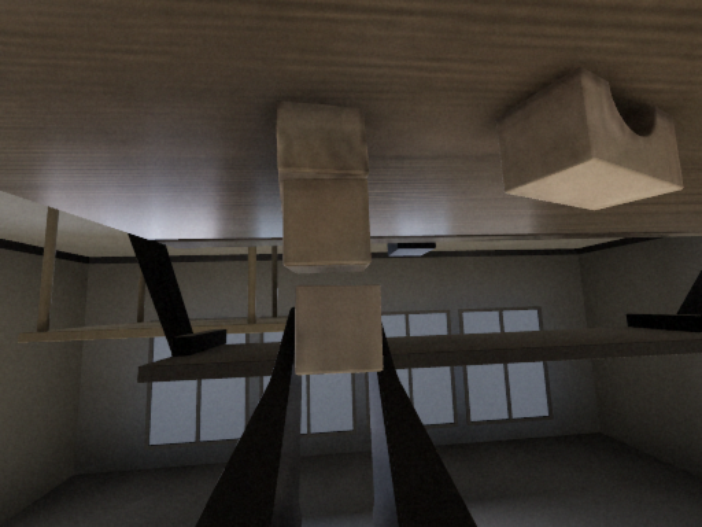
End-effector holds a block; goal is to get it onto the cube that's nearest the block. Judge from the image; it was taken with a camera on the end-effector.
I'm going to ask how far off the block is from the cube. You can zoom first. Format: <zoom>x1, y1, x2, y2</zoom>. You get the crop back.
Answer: <zoom>250, 250, 410, 410</zoom>
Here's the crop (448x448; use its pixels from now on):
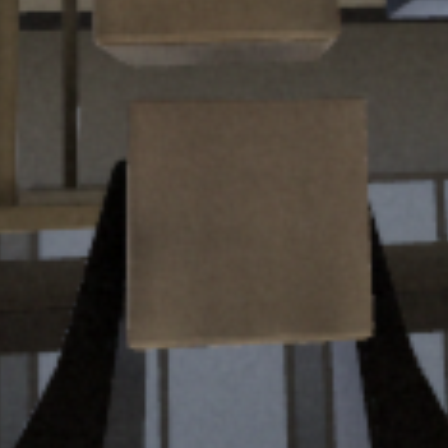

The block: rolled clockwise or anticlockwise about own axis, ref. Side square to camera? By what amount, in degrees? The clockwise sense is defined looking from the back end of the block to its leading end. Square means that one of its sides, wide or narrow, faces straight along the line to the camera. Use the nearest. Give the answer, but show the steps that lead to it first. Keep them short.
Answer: Across its leading end, its midline runs from (130, 105) to (342, 104)
Square to the camera, that would run from (131, 105) to (344, 103)
So it's rolled about 5° clockwise
Answer: 5° clockwise

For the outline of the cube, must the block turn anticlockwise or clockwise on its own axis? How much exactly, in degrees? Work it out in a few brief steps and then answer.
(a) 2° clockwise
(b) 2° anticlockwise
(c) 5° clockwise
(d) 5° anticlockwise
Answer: Across its leading end, its midline runs from (130, 105) to (342, 104)
Matched to the cube, that would run from (131, 105) to (344, 103)
So it's rolled about 5° clockwise
Answer: d

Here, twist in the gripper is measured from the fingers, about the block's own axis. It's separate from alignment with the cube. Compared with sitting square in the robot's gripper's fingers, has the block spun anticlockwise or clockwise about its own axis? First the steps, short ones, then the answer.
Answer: Across its leading end, its midline runs from (130, 105) to (342, 104)
Square in the fingers, that would run from (131, 105) to (344, 103)
So it's rolled about 6° clockwise
Answer: Clockwise

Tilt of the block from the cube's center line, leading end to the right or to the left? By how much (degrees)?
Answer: 1° right

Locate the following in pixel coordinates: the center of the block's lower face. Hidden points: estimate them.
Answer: (238, 104)

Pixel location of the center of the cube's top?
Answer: (220, 55)

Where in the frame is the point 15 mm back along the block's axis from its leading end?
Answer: (239, 216)

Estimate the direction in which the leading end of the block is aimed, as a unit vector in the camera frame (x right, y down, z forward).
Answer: [-0.01, -0.99, 0.13]

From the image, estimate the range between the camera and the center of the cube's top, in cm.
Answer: 11.8 cm

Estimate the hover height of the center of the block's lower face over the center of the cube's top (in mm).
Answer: 6.4

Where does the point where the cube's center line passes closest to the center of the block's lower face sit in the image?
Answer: (221, 103)

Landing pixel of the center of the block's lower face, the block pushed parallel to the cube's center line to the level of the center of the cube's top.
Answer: (237, 58)

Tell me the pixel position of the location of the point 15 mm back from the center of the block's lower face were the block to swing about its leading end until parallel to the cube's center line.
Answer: (241, 215)
